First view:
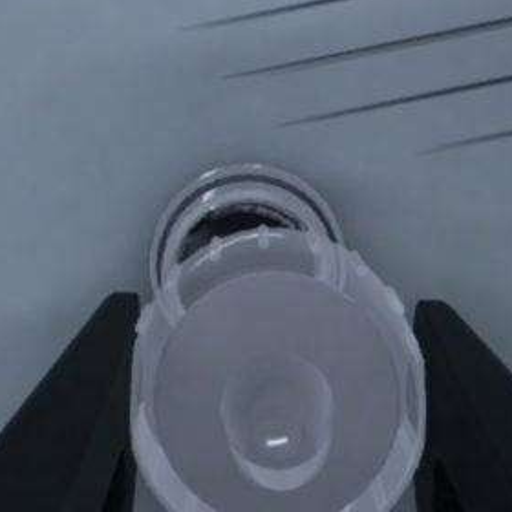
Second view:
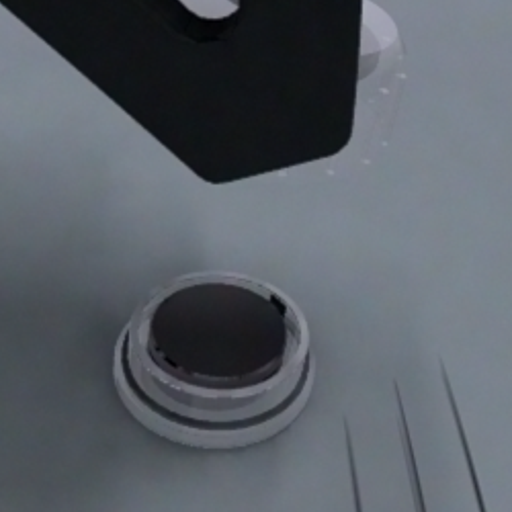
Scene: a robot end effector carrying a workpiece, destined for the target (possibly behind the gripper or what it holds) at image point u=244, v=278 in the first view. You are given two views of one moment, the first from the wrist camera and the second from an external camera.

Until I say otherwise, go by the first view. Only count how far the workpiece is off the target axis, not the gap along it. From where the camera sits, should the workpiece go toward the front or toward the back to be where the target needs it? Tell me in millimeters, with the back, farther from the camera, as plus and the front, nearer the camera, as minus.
+1 mm
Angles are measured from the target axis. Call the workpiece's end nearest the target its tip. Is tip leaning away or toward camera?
away
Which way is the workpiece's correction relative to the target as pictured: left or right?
Left
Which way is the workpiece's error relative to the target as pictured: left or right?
Right
